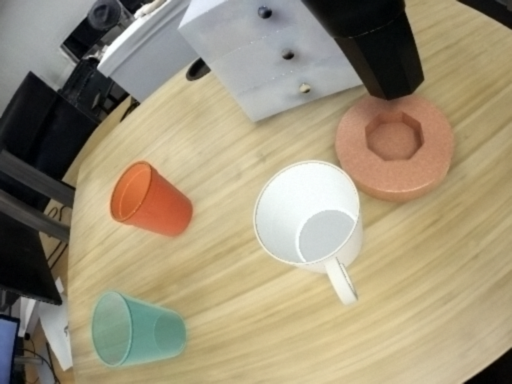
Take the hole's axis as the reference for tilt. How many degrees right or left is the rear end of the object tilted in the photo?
13.5° left.
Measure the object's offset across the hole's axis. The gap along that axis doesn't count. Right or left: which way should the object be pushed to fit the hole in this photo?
It should be pushed to the left.
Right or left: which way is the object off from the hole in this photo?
It's off to the right.
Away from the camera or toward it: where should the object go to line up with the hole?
Toward it
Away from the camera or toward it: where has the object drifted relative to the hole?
Away from it
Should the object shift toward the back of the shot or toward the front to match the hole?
Toward the front
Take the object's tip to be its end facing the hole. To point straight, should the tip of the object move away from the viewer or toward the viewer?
away
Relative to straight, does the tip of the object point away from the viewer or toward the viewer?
toward
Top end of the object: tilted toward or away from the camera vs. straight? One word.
away
